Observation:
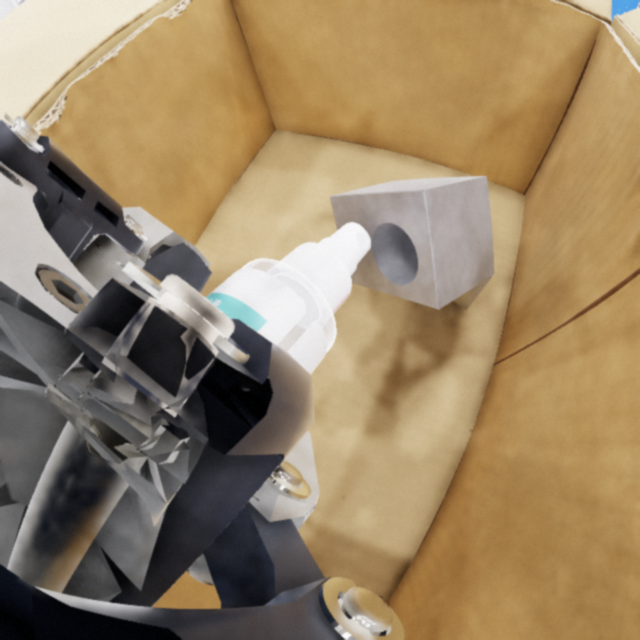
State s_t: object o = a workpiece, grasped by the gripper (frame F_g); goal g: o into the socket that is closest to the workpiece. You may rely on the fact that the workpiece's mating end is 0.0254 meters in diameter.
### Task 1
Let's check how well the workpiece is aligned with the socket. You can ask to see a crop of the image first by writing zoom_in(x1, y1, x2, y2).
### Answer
zoom_in(190, 110, 480, 400)
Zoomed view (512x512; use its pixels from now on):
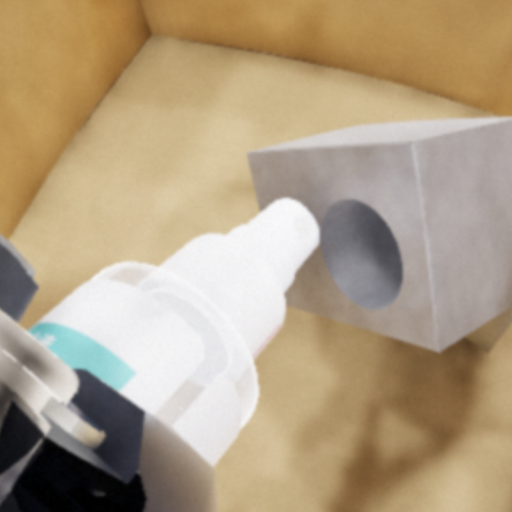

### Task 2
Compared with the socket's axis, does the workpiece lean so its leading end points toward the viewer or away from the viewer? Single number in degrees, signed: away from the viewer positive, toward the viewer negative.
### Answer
+15

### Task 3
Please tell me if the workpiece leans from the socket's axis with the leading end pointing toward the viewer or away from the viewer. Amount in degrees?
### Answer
away, 15°

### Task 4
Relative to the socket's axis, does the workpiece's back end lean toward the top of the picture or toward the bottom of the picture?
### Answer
down

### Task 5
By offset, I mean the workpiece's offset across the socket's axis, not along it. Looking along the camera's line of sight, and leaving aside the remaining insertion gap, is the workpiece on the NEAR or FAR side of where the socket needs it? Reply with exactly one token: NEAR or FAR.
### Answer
FAR

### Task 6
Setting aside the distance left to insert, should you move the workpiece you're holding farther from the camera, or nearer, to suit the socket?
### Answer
Nearer

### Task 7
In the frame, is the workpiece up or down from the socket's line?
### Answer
It's up from the line in the frame.
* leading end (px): [294, 224]
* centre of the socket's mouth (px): [359, 255]
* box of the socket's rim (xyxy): [320, 198, 402, 309]
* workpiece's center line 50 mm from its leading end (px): [166, 353]
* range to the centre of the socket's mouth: 13.4 cm
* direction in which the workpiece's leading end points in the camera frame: [0.55, -0.64, 0.54]
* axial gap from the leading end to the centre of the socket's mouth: 6.3 mm
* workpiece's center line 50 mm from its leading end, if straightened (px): [102, 298]
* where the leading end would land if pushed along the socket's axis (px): [314, 217]
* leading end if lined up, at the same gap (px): [339, 263]
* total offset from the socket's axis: 16.2 mm
